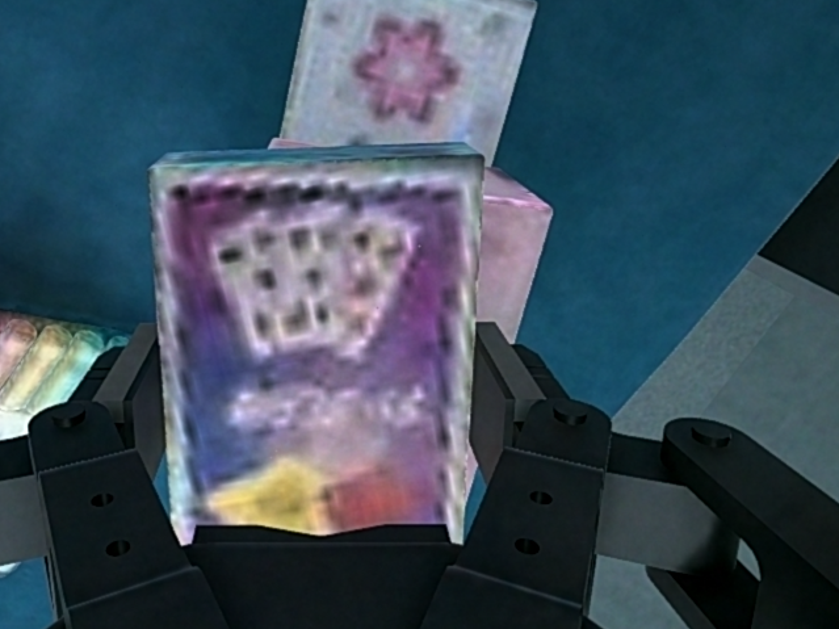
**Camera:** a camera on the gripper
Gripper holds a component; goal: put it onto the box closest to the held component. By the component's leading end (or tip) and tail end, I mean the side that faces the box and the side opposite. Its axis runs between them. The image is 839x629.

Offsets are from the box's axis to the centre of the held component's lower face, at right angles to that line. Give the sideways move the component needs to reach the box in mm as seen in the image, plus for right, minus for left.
+7.7 mm

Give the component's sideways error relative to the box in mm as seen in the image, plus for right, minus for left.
-7.7 mm

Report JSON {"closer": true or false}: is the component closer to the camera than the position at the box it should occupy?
{"closer": true}

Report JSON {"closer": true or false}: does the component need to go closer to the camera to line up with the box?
{"closer": false}

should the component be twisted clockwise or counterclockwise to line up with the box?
clockwise

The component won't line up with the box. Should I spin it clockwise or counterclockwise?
Spin it 11° clockwise.
